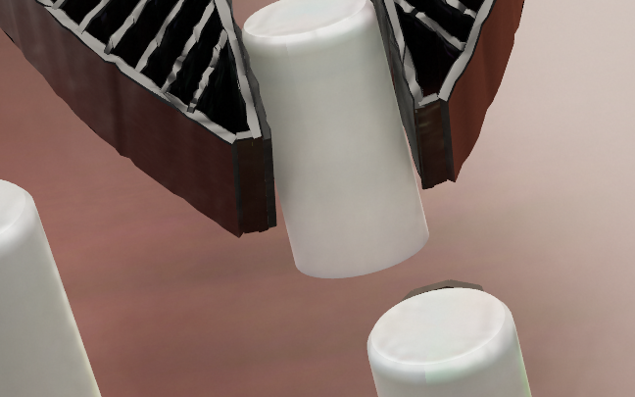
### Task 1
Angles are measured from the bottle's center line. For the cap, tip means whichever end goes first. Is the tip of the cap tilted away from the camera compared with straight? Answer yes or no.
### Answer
no
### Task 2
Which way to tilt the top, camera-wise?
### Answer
Toward the camera.
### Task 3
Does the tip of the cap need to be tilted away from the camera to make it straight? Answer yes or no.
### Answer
yes
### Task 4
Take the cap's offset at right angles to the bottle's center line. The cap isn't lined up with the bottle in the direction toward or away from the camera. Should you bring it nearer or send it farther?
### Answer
Farther
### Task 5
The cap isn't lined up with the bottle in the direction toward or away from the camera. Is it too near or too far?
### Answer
Too near
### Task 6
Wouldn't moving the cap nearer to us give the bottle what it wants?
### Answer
No
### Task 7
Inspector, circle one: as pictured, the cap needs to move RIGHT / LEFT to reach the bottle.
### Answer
Right
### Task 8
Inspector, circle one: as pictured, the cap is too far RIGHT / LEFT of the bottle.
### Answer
Left
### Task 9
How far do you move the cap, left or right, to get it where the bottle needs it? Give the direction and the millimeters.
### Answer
7.3 mm right
